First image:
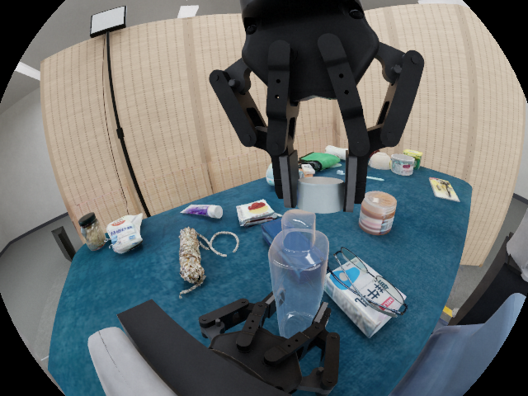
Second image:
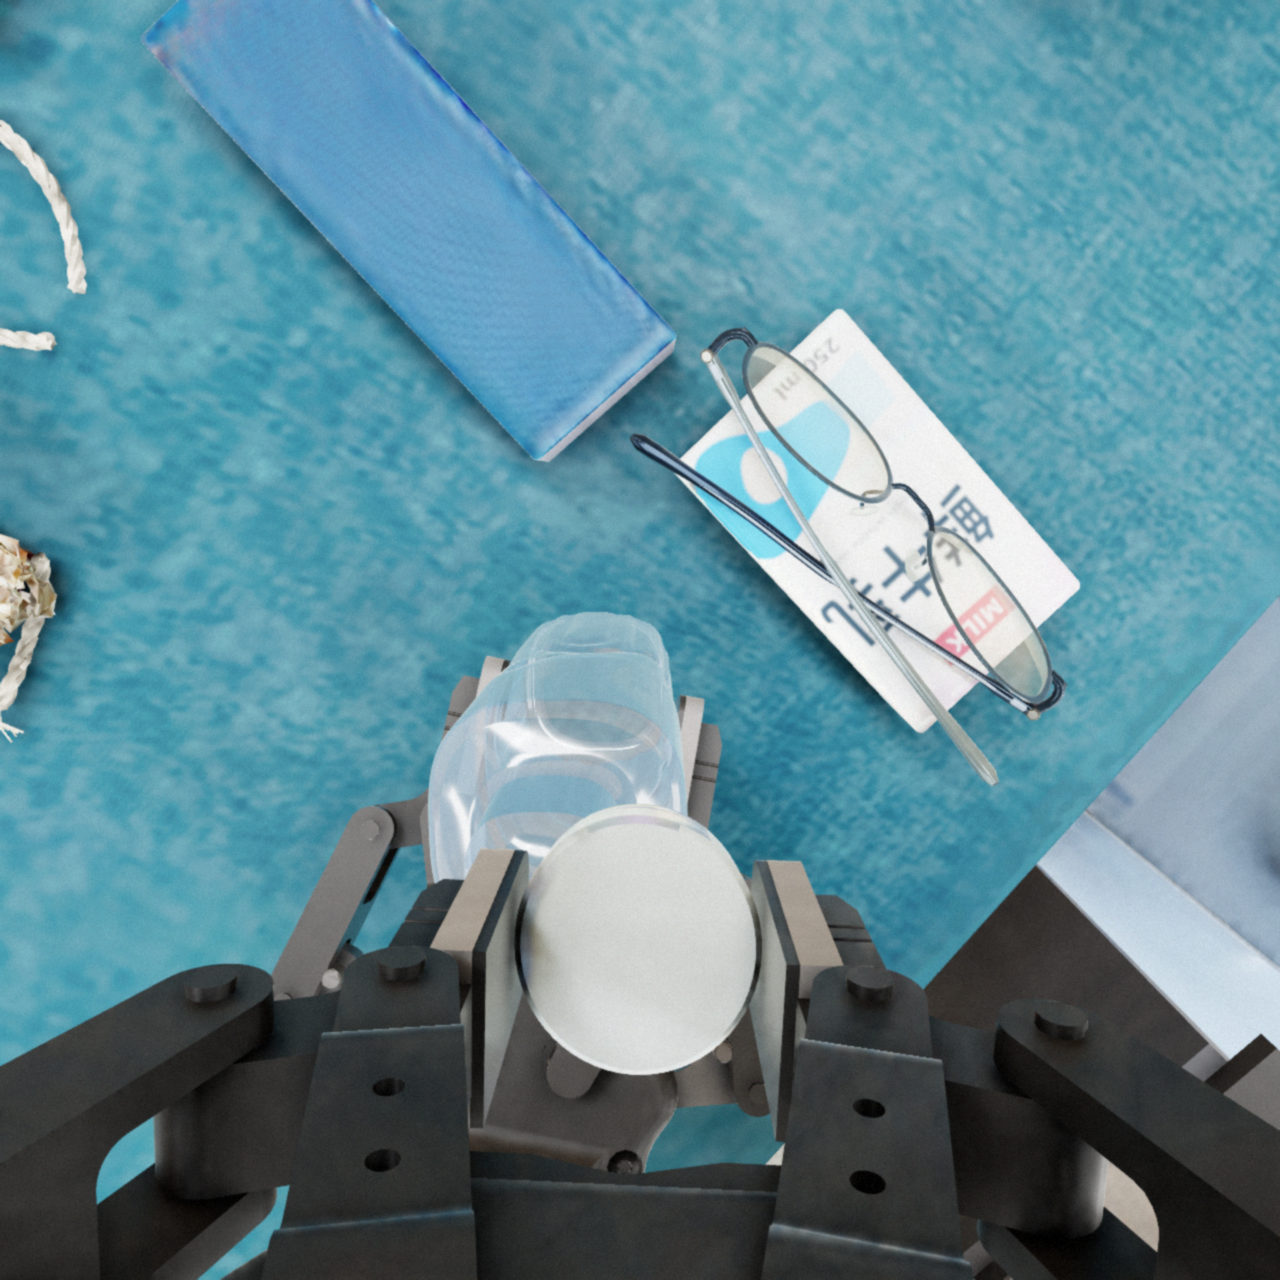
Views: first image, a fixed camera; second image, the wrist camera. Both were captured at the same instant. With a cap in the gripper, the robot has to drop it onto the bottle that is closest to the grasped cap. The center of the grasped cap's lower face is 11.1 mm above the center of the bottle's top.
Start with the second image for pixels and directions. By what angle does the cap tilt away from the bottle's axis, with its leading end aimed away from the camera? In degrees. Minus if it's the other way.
12
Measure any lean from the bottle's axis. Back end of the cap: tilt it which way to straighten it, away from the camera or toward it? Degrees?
Away from the camera, 12°
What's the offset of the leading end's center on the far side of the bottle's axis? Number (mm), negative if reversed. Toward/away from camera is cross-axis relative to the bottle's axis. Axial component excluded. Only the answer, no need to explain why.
-2.6
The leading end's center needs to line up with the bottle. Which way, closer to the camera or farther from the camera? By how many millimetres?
Farther, 2.6 mm
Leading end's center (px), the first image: [320, 205]
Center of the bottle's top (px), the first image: [298, 217]
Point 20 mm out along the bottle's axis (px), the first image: [297, 193]
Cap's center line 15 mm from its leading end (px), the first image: [320, 184]
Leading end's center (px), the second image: [639, 918]
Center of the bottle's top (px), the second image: [541, 889]
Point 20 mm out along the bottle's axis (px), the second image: [526, 945]
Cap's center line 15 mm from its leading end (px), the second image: [638, 941]
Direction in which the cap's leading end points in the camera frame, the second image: [0.00, 0.06, 1.00]
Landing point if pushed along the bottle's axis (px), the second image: [640, 889]
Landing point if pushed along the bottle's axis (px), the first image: [319, 218]
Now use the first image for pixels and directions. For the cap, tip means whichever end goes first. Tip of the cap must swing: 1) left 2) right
2
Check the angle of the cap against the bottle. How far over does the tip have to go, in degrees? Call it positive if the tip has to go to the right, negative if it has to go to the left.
+3°
